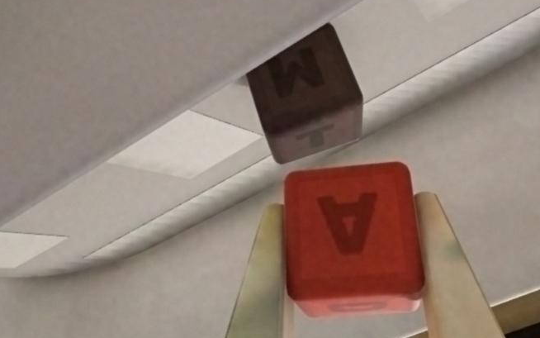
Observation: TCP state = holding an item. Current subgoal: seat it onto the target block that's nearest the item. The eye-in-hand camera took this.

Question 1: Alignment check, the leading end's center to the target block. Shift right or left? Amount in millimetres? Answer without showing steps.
left, 3.8 mm

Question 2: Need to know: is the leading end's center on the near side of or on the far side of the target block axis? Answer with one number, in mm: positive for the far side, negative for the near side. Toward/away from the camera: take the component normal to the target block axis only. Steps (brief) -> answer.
Leading end at (348, 184), target block at (318, 137)
Gap along the axis ≈ 24.6 mm
Pushed straight on, it lands at (322, 114)
Its miss has a component of 20.6 px to the near side
Scale that way ≈ 1.21 px/mm
Offset = 20.6 / 1.21 = 17.0 mm
Final answer: -17.0

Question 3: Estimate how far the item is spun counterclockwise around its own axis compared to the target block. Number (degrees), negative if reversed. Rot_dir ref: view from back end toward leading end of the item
3

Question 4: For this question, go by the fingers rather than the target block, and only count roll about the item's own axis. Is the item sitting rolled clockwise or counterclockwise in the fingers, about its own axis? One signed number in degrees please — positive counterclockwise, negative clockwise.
2

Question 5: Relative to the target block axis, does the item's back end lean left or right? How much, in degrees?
left, 15°

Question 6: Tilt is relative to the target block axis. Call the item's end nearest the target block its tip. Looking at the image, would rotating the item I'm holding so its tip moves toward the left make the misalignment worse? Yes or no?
No

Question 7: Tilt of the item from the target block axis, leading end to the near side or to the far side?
far side
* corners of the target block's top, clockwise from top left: (267, 133), (363, 101), (362, 140), (279, 168)
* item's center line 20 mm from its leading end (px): (354, 252)
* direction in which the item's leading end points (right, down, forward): [-0.04, -0.87, 0.49]
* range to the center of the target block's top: 18.7 cm
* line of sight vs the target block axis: 68°
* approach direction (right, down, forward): [-0.30, -0.85, 0.44]
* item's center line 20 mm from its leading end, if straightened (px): (373, 250)
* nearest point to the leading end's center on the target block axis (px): (342, 203)
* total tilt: 16°
